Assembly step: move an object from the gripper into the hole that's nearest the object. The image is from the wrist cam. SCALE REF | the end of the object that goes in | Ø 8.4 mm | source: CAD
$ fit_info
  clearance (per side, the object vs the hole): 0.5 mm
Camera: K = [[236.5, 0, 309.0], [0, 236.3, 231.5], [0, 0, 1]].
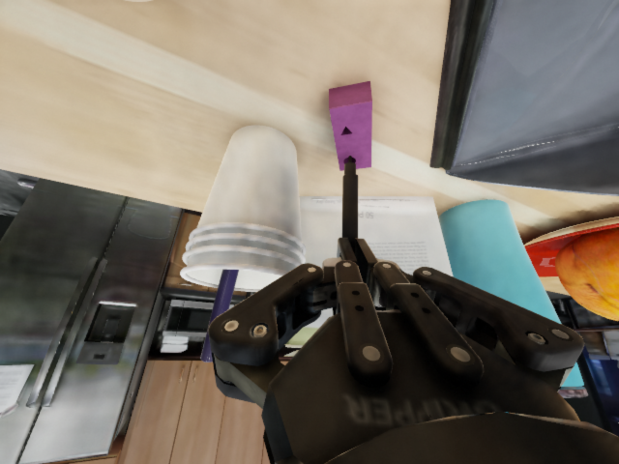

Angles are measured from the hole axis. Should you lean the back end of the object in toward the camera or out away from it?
toward
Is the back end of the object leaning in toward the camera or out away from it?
away
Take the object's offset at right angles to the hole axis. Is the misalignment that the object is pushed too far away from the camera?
No
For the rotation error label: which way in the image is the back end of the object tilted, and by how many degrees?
Left, 2.8°
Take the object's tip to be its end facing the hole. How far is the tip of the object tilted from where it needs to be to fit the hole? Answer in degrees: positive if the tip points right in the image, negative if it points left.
+2.8°
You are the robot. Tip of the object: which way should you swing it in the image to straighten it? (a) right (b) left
b
